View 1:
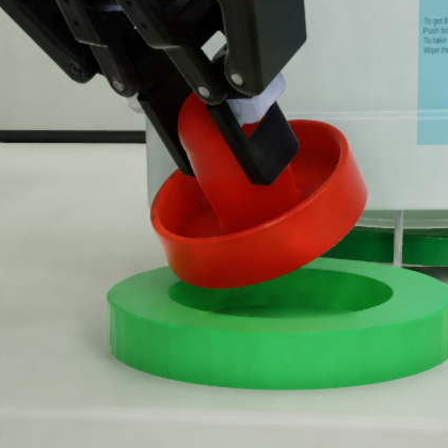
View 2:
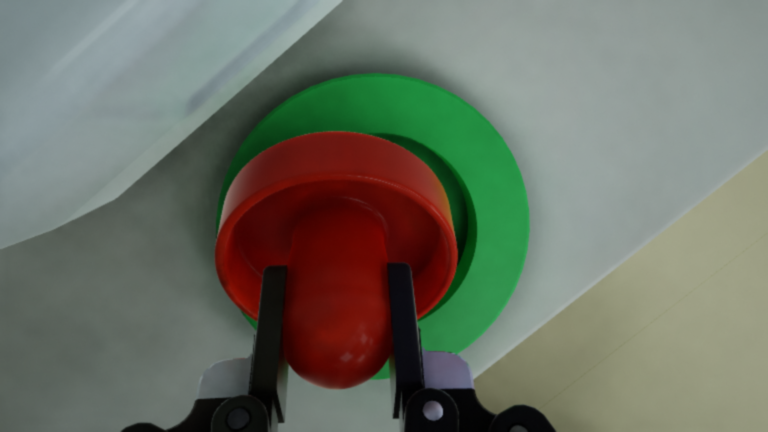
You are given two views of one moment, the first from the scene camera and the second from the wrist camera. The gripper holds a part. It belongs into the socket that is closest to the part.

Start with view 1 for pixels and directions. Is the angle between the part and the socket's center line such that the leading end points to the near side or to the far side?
Far side

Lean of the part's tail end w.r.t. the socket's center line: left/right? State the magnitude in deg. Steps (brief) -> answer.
Leading end at [267, 225]
20 mm back along its center line: [247, 179]
If it were straight, that would be at [267, 169]
The difference has a component of 19.9 px left
At about 2.88 px/mm, that's 19.9 / 2.88 = 6.9 mm
Its tail end leans asin(6.9 / 20) = 20° that way, so its leading end points right
Final answer: 20° left

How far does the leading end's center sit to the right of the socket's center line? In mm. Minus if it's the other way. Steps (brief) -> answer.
Leading end at [267, 225], socket at [279, 290]
Gap along the axis ≈ 19.9 mm
Pushed straight in, it lands at [267, 280]
Its miss has a component of 12.3 px left
Scale that way ≈ 2.87 px/mm
Offset = 12.3 / 2.87 = 4.3 mm
Final answer: -4.3

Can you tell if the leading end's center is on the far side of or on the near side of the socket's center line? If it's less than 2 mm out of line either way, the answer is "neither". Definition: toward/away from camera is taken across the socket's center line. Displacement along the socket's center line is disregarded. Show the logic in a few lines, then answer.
View 1: leading end at [267, 225], socket at [279, 290]
View 2: leading end at [338, 226], socket at [377, 236]
Let g be the gap along the axis, d the offset away from view 1's camera, and s the offset to the right in view 1
s ≈ -4.3 mm
In view 1 it looks 23.0 mm out along the axis: 0.97 g + 0.22 d = 23.0
In view 2 it looks -7.1 mm out along the axis: 0.25 g - 0.86 d - 0.44 s = -7.1
Solving: g = 20.0 mm, d = 16.3 mm
Final answer: Far side

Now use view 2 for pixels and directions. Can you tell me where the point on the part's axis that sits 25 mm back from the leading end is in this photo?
[338, 281]

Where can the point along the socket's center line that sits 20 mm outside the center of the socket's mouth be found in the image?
[381, 250]

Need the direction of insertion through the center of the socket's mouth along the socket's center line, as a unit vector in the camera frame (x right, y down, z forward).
[-0.09, -0.20, 0.98]

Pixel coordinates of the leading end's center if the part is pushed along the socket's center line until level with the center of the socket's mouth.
[338, 214]

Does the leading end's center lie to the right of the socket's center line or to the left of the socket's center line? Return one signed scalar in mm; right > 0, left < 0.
-14.4
